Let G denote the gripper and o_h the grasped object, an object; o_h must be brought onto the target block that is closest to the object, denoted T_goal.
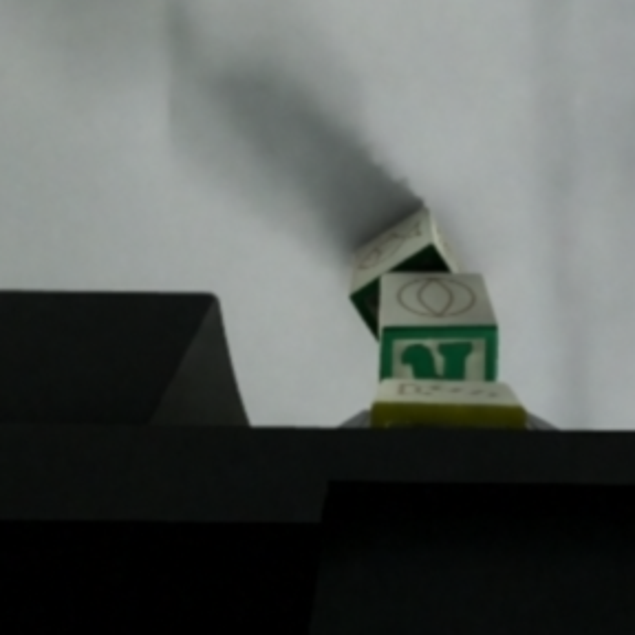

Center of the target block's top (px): [438, 385]
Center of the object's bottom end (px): [443, 457]
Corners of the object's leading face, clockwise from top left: [380, 377], [509, 381], [512, 544], [371, 539]
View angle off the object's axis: 12°
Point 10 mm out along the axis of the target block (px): [442, 412]
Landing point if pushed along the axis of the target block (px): [437, 401]
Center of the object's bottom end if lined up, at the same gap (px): [445, 439]
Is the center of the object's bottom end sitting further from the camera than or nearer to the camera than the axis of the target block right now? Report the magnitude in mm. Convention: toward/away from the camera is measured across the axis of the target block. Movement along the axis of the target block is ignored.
Further, 4 mm
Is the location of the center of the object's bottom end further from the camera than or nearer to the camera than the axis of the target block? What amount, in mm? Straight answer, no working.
Further, 4 mm
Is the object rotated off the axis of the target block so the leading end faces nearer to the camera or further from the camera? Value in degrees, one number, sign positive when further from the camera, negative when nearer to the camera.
25
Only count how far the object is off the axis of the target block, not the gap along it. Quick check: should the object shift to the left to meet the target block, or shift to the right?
It should shift to the right.
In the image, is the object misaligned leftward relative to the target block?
Yes
